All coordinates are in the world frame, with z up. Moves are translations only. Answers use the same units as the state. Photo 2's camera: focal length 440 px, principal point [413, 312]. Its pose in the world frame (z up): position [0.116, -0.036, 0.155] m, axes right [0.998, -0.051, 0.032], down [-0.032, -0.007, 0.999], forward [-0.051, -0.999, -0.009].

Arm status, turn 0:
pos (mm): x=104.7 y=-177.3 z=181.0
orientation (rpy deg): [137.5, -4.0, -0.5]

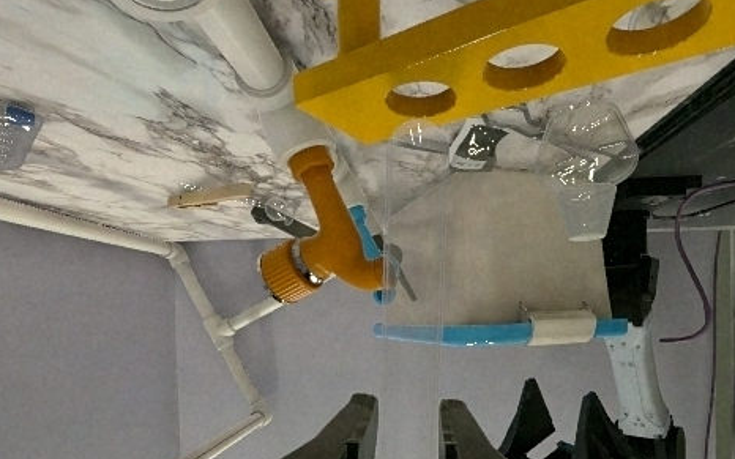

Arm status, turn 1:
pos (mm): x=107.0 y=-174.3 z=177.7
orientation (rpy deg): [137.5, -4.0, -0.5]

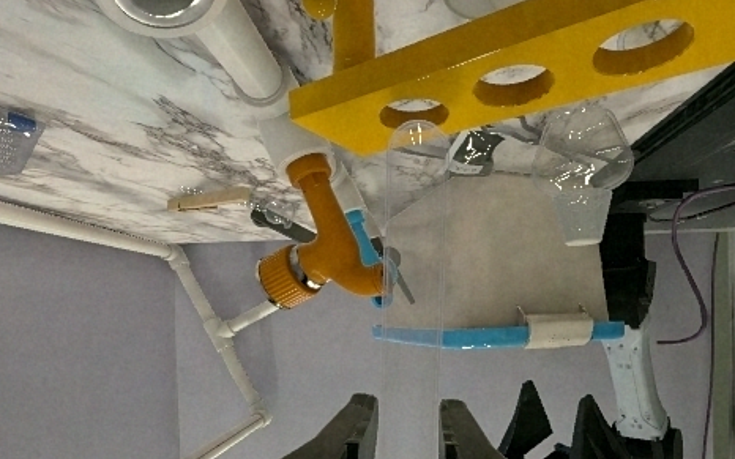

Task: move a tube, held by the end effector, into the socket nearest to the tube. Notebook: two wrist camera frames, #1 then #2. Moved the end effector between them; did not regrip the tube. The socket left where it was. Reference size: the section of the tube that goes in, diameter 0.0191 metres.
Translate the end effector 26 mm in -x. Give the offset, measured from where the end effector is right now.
x=-26.0 y=0.0 z=0.0

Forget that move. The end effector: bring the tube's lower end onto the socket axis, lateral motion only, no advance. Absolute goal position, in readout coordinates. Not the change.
x=105.3 y=-176.7 z=177.7

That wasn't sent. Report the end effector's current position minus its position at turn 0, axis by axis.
x=2.3 y=3.0 z=-3.3
